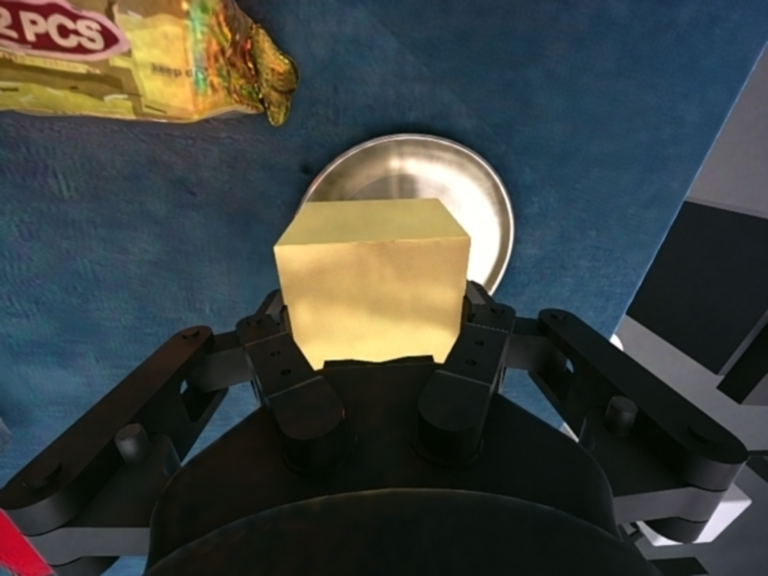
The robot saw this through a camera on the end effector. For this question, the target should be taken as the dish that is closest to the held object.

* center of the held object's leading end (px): [374, 259]
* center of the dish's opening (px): [406, 258]
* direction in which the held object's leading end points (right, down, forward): [-0.05, -0.46, 0.89]
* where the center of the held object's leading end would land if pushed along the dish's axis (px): [374, 257]
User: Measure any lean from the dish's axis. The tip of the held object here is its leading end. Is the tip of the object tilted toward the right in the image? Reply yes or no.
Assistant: yes
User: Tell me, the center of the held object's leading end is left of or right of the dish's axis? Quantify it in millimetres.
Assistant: left, 18.0 mm
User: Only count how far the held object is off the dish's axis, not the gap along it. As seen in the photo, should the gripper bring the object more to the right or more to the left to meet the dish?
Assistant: It should bring it more to the right.
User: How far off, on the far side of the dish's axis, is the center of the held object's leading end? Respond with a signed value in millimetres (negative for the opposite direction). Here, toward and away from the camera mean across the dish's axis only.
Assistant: -7.0
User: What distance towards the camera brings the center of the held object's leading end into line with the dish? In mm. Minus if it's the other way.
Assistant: -7.0
